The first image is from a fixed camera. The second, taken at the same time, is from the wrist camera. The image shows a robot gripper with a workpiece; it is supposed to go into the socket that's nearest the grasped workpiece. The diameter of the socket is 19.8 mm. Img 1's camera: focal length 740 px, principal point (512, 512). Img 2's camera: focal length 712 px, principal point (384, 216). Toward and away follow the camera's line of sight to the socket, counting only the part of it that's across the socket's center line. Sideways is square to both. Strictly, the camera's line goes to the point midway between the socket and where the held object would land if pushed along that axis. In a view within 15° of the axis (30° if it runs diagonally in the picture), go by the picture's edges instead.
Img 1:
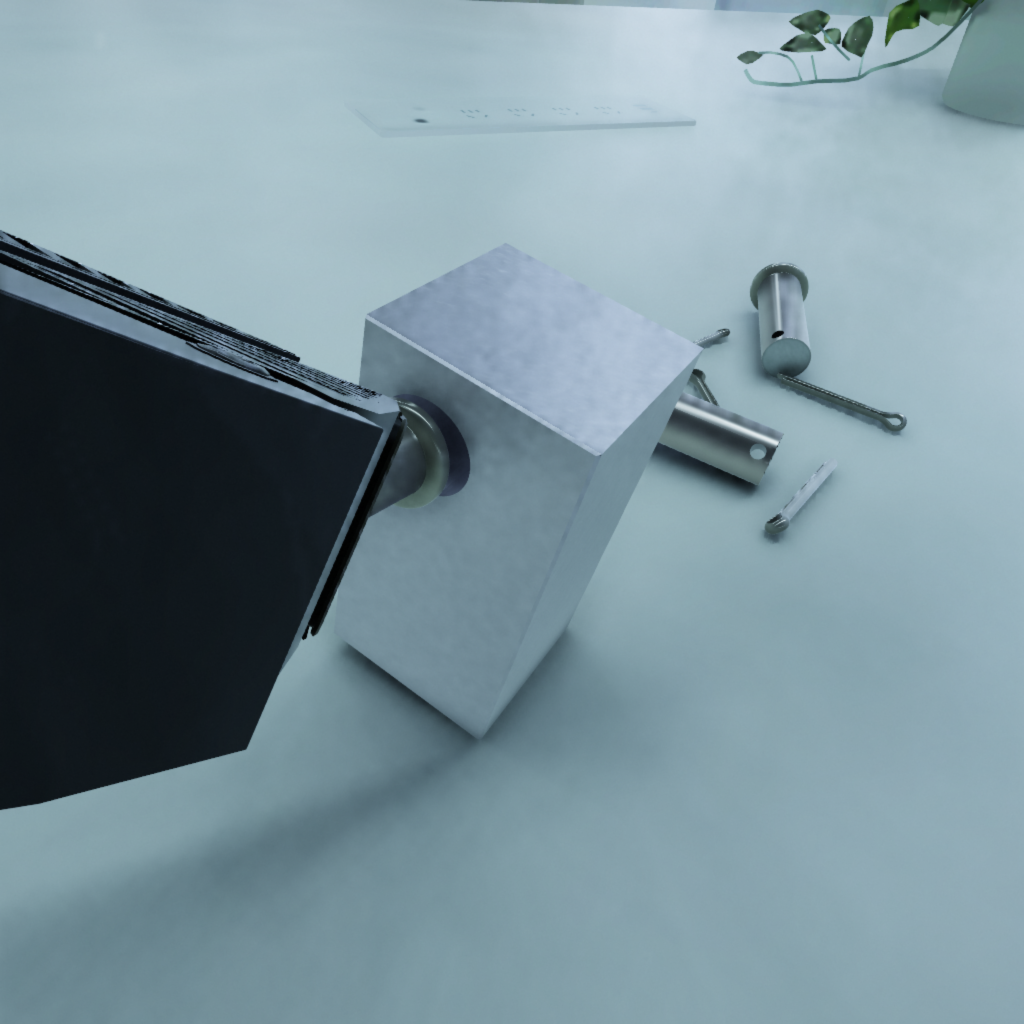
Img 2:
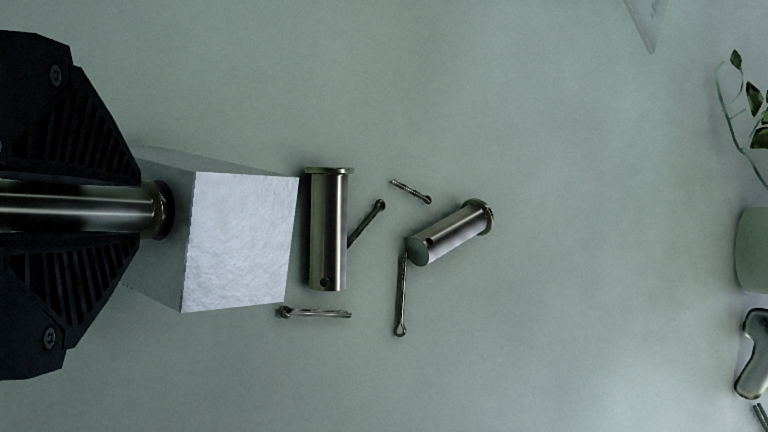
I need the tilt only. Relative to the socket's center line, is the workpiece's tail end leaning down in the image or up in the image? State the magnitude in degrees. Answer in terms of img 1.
Up, 8°
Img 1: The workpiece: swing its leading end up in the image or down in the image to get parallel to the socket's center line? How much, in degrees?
Up, 8°
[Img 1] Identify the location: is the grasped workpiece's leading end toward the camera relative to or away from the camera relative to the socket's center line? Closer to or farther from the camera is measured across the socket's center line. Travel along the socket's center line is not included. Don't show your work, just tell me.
Toward
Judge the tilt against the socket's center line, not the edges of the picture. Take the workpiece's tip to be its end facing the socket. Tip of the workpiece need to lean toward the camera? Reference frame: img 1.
Yes
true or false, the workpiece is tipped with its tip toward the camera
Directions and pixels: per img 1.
false
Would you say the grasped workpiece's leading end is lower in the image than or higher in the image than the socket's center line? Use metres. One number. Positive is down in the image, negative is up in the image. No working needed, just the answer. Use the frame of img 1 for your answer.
-0.001
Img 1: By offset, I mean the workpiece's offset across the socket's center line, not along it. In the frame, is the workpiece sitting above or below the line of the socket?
Above
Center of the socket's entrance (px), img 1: (423, 446)
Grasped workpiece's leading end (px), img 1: (405, 451)
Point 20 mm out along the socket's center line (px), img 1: (344, 506)
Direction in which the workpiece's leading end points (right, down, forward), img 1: [0.52, -0.36, 0.78]
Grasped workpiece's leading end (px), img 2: (147, 209)
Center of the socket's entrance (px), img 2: (158, 210)
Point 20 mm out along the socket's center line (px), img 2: (98, 209)
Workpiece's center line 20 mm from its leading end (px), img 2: (93, 208)
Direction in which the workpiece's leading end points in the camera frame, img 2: [0.51, 0.01, 0.86]
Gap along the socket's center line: 0.005 m
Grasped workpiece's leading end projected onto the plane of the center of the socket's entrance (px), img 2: (160, 210)
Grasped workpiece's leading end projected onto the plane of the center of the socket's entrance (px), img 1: (422, 438)
